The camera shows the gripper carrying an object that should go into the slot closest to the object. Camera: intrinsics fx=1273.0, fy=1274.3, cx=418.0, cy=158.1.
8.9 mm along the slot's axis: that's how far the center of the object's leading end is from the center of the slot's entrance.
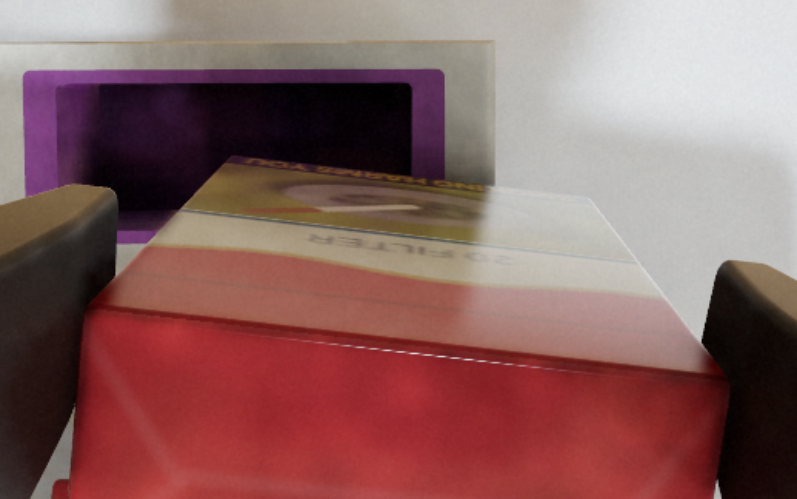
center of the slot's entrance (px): [235, 156]
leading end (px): [402, 246]
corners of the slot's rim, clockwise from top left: [55, 83], [411, 82], [412, 229], [59, 230]
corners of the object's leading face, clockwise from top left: [229, 153], [591, 196], [571, 338], [215, 297]
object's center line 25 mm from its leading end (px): [401, 287]
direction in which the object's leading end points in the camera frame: [-0.01, -0.15, 0.99]
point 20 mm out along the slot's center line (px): [216, 166]
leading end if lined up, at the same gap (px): [227, 161]
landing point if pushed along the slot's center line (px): [402, 239]
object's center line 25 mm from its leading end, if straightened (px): [402, 273]

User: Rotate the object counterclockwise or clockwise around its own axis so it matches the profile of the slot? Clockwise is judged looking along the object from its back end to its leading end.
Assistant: counterclockwise

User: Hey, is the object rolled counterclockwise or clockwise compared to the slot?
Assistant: clockwise

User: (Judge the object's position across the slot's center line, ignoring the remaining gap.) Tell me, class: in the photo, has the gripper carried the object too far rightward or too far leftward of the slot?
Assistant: It has carried it too far rightward.

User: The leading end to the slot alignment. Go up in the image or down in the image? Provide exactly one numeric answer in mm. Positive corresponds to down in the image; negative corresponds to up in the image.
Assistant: -13

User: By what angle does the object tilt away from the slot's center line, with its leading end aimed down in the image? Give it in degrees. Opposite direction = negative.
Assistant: -4

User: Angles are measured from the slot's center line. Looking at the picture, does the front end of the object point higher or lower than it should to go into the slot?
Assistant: higher
